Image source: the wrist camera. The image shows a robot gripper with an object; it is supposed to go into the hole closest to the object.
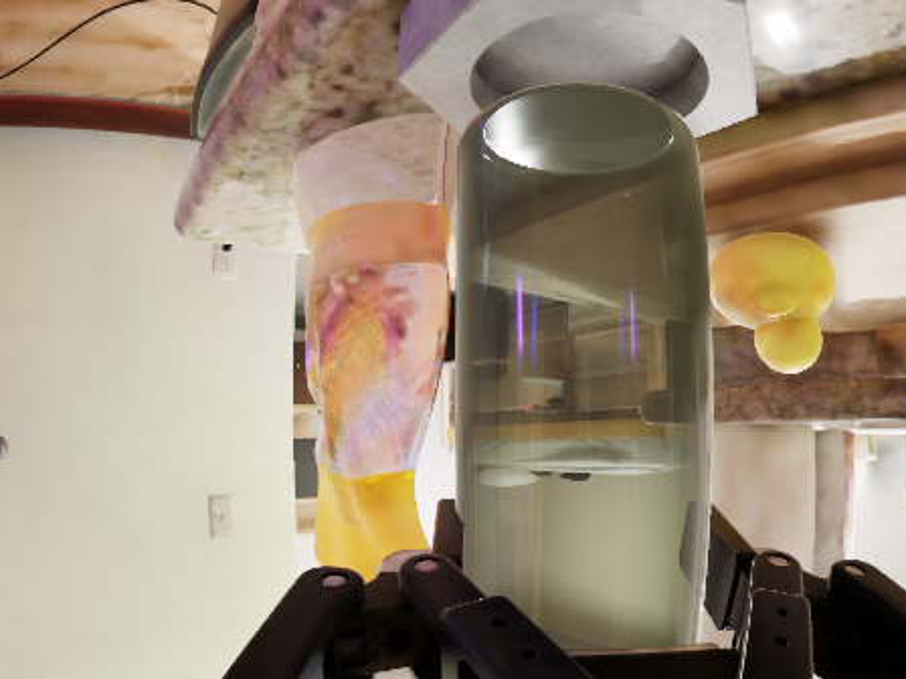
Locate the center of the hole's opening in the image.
x=590, y=87
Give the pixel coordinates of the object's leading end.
x=576, y=135
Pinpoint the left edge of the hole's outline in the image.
x=472, y=97
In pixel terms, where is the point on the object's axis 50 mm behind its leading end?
x=582, y=296
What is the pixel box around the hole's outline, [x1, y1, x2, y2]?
[470, 10, 709, 143]
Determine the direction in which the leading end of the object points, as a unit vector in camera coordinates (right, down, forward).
[0.00, -1.00, -0.10]
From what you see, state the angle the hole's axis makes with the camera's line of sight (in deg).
54°
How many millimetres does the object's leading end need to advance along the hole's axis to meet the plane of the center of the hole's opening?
16.9 mm
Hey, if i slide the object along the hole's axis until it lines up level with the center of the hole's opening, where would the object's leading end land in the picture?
x=572, y=90
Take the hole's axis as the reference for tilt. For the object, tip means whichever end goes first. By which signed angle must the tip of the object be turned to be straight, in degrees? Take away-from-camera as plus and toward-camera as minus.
+2°
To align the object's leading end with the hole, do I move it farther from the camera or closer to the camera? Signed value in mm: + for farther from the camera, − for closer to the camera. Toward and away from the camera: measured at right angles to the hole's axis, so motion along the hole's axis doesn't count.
-1.2
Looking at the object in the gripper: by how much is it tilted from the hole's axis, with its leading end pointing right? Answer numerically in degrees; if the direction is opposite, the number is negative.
+1
